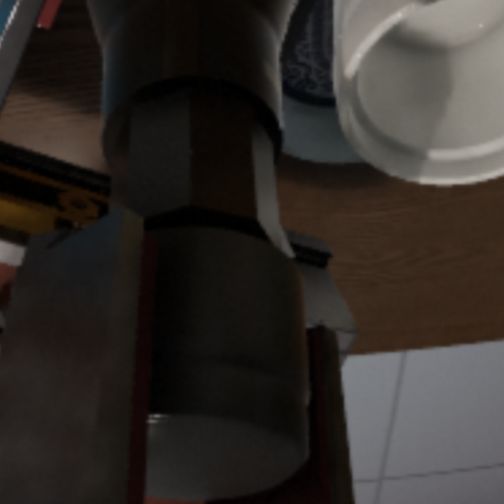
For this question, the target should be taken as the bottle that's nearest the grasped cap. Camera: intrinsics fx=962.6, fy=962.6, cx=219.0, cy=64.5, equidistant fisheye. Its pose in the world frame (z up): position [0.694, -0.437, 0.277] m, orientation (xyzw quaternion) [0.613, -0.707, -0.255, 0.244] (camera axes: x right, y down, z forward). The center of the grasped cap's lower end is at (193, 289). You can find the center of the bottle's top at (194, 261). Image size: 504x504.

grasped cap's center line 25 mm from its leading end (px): (191, 451)
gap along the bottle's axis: 5.3 mm
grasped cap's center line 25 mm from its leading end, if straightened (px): (197, 447)
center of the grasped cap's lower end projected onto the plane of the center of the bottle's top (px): (193, 260)

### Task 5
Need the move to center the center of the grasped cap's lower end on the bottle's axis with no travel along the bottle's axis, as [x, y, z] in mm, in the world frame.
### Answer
[-0.3, -0.2, 0.0]

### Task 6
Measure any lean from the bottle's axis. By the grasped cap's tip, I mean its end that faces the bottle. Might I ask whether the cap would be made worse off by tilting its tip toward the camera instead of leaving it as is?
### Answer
Yes

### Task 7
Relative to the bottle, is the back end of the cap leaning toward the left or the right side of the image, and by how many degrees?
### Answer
Toward the left side, 2 degrees
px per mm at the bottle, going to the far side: 4.1

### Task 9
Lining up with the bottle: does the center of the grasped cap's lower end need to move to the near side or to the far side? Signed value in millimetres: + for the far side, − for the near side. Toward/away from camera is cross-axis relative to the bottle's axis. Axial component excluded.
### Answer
0.3

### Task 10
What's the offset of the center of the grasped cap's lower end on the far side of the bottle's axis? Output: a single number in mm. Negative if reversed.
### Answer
-0.3

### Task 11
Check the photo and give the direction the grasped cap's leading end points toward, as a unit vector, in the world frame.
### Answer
[0.05, -0.04, -1.00]
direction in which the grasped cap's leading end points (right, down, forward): [0.00, -0.70, 0.71]

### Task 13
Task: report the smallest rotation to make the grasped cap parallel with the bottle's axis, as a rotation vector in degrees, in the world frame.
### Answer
[2, 3, 0]
